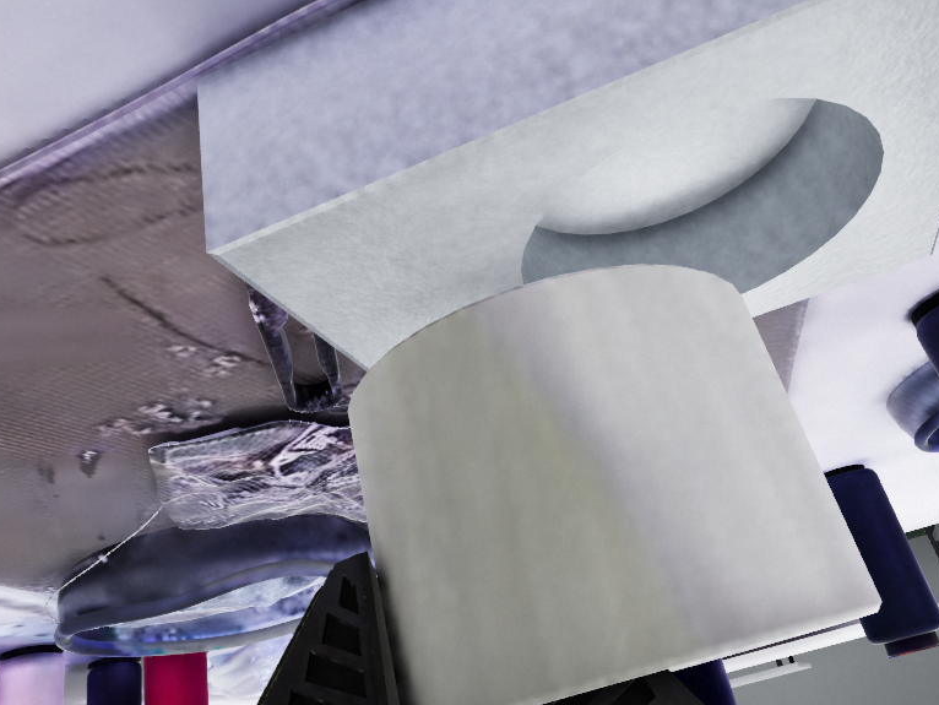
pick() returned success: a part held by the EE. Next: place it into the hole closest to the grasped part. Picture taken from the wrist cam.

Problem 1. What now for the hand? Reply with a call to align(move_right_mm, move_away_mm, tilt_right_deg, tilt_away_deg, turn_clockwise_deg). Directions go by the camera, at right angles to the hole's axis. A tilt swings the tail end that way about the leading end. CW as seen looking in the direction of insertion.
align(32.3, 17.1, -1, -2, 0)

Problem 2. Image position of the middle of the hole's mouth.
(698, 231)

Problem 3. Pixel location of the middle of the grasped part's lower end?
(546, 370)

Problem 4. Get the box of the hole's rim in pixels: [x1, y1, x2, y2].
[522, 98, 884, 325]

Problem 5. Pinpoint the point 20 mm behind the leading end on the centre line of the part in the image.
(583, 490)

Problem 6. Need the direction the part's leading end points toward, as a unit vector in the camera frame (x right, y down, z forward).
[-0.24, -0.85, 0.47]

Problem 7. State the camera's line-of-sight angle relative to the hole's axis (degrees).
61

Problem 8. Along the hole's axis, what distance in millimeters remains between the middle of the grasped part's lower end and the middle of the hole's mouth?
24.3 mm

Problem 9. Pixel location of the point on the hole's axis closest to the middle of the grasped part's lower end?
(747, 344)

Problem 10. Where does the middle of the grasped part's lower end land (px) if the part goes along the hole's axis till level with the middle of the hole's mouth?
(511, 248)

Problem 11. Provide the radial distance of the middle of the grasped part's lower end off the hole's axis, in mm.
36.6
